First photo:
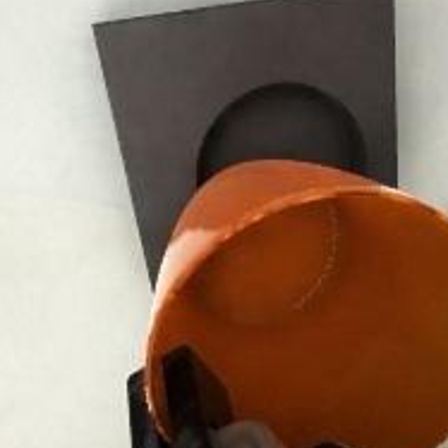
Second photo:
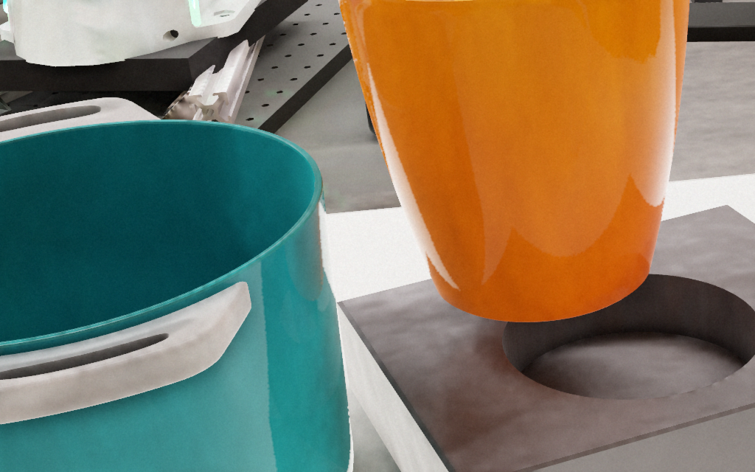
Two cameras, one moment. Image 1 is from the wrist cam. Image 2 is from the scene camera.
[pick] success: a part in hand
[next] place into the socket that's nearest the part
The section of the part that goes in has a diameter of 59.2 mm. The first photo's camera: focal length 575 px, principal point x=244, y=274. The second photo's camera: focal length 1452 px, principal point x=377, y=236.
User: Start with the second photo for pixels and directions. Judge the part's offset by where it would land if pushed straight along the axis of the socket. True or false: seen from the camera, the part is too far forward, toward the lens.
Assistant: False

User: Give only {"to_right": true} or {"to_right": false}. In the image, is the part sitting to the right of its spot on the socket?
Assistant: {"to_right": false}
